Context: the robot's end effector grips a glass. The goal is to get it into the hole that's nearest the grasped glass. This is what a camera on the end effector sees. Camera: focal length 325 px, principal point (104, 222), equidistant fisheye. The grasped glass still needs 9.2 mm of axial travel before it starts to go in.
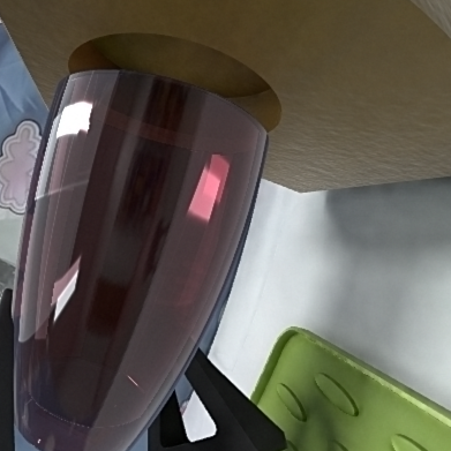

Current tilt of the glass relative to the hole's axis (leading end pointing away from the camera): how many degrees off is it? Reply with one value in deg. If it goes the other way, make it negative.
-2.7
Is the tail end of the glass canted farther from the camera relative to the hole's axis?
yes
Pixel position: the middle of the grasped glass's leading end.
(161, 119)
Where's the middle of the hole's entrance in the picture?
(172, 97)
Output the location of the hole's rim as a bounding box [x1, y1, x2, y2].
[68, 32, 282, 139]
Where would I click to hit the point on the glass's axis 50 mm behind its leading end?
(124, 256)
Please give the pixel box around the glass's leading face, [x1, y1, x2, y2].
[56, 68, 268, 154]
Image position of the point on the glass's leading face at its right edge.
(261, 150)
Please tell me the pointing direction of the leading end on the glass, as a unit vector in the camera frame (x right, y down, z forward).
[0.26, -0.96, -0.06]
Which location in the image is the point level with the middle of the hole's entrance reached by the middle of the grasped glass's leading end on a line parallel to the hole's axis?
(167, 96)
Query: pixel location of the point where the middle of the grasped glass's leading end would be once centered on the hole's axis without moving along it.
(167, 120)
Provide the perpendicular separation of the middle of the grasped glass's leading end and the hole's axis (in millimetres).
2.1 mm
